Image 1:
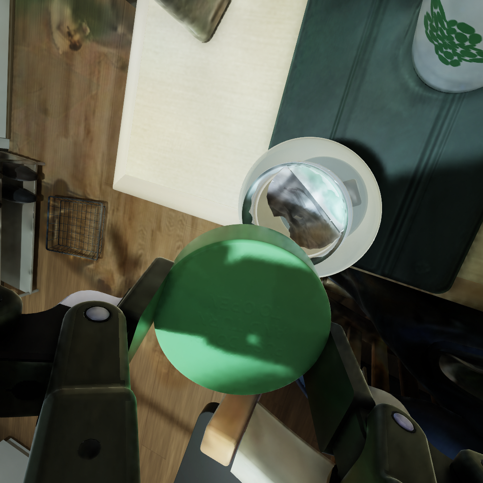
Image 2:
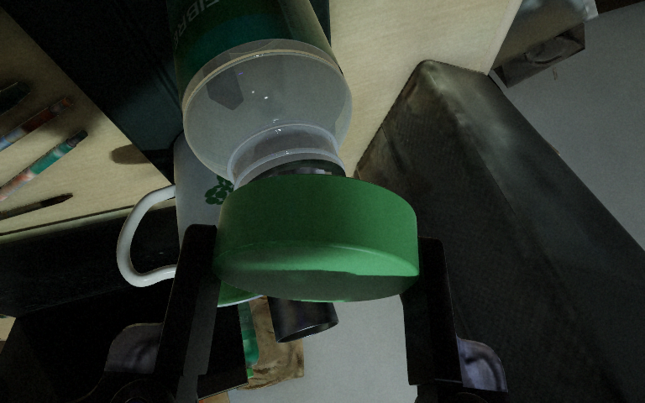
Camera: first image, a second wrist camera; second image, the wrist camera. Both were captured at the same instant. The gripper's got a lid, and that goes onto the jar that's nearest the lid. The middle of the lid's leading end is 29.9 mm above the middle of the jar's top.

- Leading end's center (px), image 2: [318, 224]
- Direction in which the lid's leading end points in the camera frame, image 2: [0.05, -0.88, 0.47]
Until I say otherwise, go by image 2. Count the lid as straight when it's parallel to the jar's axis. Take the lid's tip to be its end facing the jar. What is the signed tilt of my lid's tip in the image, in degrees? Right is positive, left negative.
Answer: 20°
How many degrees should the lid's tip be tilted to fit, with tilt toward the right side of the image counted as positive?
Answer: -20°
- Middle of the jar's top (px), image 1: [291, 217]
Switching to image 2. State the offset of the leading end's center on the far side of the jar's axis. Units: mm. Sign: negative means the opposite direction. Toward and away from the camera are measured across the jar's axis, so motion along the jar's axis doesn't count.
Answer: -32
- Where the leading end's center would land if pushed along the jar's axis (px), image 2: [294, 150]
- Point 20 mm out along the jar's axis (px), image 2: [306, 235]
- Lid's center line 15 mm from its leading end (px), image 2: [315, 270]
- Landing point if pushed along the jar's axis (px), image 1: [263, 277]
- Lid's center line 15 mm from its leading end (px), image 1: [241, 320]
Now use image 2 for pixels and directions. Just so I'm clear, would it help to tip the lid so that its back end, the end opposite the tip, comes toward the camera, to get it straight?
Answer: No
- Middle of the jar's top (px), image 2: [294, 195]
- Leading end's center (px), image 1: [242, 298]
